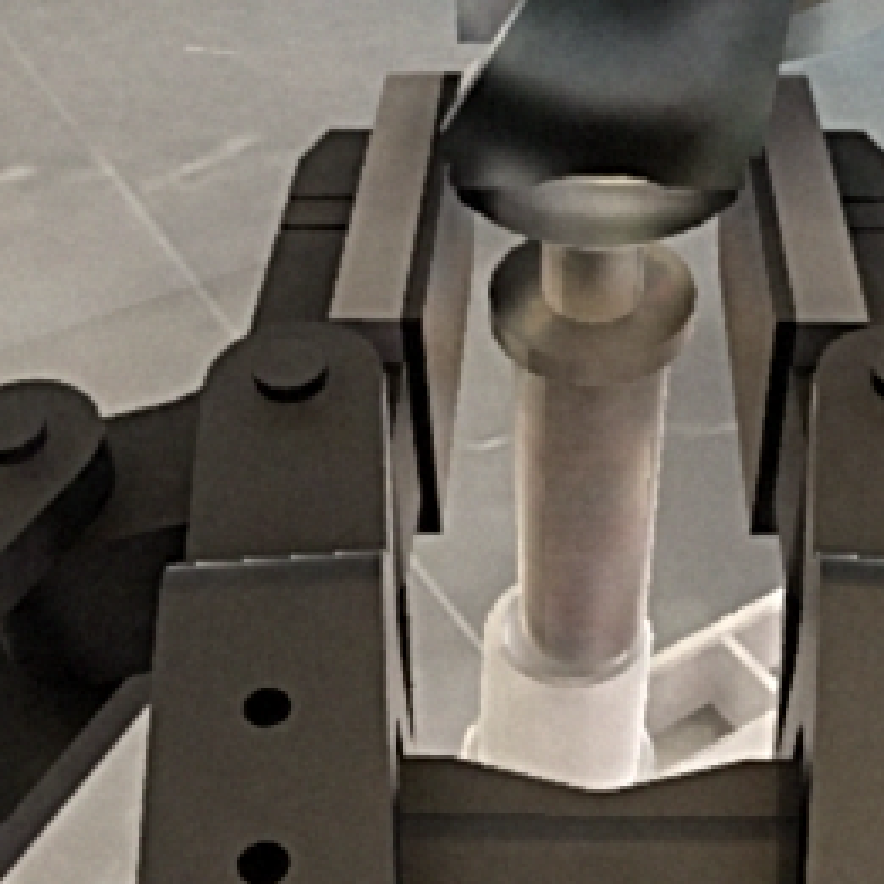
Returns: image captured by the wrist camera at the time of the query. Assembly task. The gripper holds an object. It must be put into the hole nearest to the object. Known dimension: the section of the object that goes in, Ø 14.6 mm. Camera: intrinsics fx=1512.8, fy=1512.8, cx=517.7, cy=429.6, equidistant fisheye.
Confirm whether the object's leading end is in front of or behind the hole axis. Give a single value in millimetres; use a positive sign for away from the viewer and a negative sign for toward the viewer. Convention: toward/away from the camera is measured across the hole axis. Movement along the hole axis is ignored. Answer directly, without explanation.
-2
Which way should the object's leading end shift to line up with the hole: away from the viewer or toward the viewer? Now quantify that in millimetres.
away, 2 mm
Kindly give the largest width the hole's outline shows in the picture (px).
127 px
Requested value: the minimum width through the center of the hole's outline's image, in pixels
94 px
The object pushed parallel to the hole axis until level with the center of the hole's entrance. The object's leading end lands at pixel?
(581, 638)
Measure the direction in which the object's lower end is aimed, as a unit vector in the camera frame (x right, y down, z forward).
[0.00, 0.67, 0.74]
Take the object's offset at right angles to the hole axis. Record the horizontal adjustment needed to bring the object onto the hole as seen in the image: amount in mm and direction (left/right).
2 mm left
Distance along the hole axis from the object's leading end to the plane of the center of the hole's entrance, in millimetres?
2 mm
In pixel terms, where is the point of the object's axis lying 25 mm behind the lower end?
(591, 489)
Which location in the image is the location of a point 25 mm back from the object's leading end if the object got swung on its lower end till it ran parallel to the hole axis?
(596, 468)
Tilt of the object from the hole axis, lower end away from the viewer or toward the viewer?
away
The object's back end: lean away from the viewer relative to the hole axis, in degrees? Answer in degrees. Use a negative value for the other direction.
-7
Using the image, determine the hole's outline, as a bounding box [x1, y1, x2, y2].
[504, 581, 632, 676]
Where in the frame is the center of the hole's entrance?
(568, 627)
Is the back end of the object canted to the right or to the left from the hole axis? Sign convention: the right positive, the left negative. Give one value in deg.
-1
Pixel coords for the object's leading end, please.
(582, 625)
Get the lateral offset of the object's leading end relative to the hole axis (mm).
2 mm
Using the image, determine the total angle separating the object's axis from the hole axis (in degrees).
7°
